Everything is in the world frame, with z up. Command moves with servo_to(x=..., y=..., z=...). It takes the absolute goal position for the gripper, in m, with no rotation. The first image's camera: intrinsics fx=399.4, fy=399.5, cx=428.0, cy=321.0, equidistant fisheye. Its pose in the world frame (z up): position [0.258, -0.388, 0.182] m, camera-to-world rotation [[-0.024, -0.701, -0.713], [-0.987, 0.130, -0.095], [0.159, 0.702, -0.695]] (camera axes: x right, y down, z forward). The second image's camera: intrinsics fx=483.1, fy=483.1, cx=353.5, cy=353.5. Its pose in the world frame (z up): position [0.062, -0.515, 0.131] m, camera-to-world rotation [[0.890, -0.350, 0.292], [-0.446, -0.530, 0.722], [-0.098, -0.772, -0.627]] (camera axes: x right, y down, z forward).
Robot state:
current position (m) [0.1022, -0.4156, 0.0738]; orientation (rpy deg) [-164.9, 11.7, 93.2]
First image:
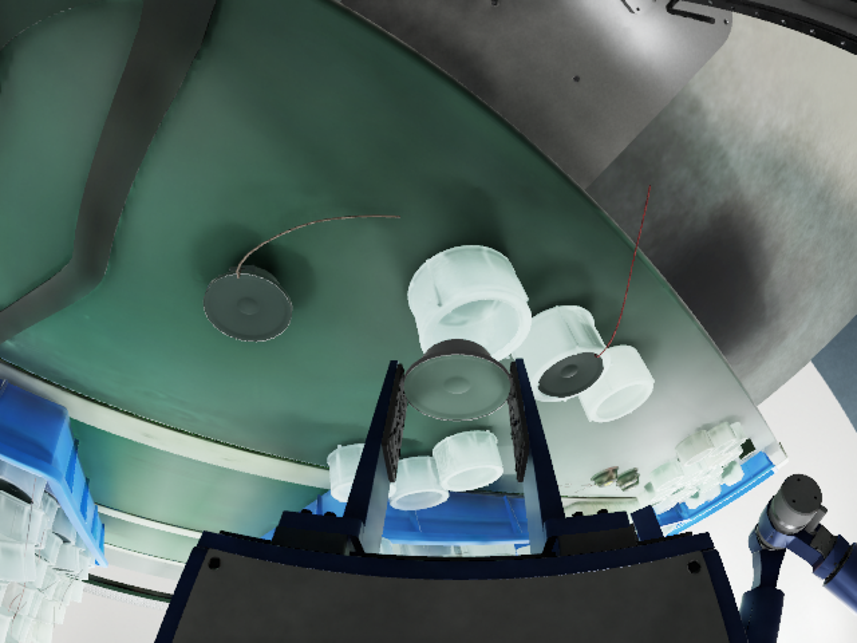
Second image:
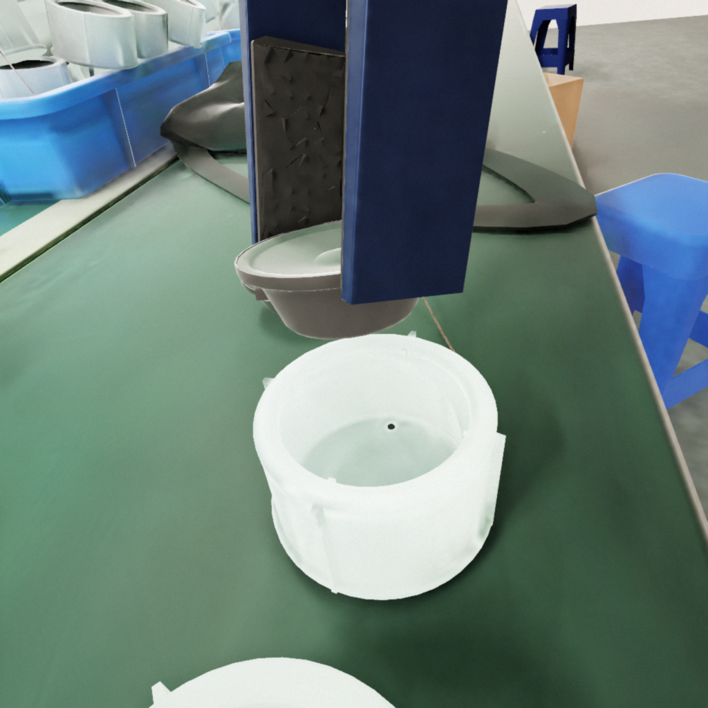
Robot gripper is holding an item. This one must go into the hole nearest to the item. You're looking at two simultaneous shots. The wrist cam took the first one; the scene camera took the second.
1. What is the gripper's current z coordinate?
0.0738 m

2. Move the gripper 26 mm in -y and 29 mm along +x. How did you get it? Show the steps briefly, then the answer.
Now at [0.1022, -0.4156, 0.0738]
Move by [0.0290, -0.0260, 0.0000]
x: 0.1022 + 0.0290 = 0.1312
y: -0.4156 - 0.0260 = -0.4416
z: 0.0738 + 0.0000 = 0.0738
So: servo_to(x=0.1312, y=-0.4416, z=0.0738)

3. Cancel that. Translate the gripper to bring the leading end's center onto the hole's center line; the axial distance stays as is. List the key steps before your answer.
Now at [0.1022, -0.4156, 0.0738]
Move by [-0.0034, -0.0153, 0.0000]
x: 0.1022 - 0.0034 = 0.0988
y: -0.4156 - 0.0153 = -0.4309
z: 0.0738 + 0.0000 = 0.0738
So: servo_to(x=0.0988, y=-0.4309, z=0.0738)
